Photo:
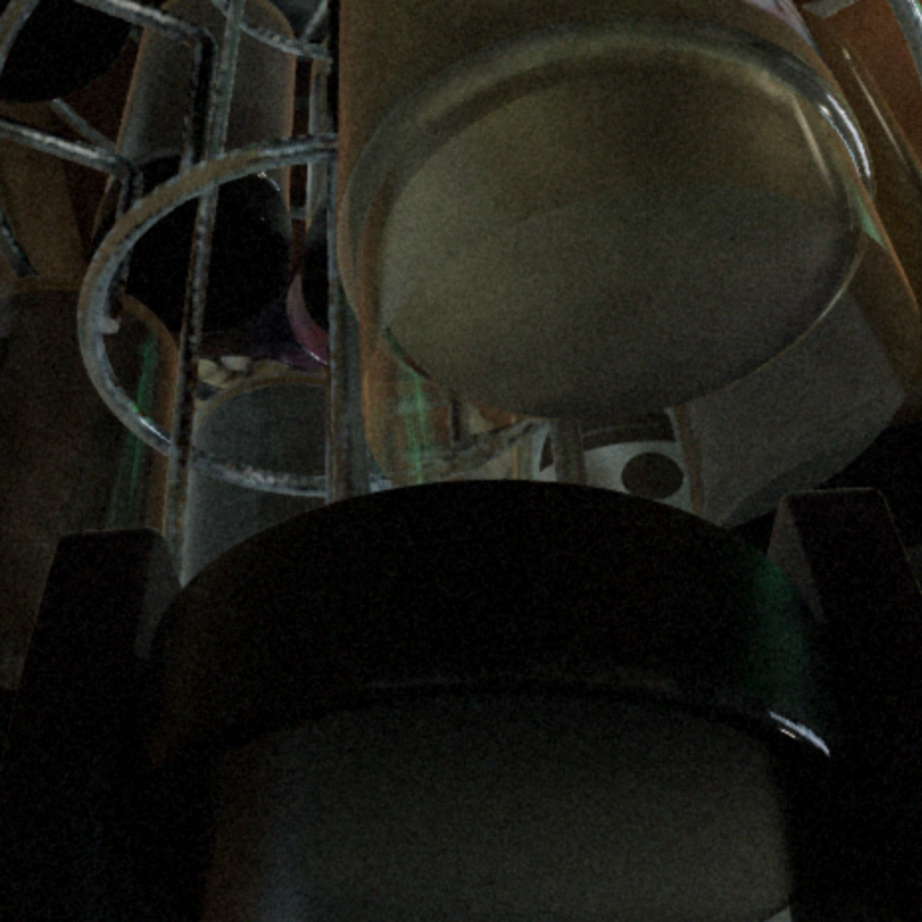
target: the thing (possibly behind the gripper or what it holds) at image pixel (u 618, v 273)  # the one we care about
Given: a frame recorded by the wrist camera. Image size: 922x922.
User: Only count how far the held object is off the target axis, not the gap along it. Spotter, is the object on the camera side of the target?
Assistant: No
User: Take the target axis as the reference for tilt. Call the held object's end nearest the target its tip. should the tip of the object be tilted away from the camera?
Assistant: no
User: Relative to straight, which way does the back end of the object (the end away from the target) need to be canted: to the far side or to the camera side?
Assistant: Far side
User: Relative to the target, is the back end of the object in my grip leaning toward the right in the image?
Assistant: No
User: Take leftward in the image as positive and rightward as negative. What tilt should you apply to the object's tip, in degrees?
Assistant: 1.9°
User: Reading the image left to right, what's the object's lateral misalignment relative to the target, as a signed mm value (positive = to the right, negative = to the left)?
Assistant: -14.1 mm
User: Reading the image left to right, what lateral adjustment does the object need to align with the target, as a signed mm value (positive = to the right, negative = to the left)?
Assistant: +14.1 mm
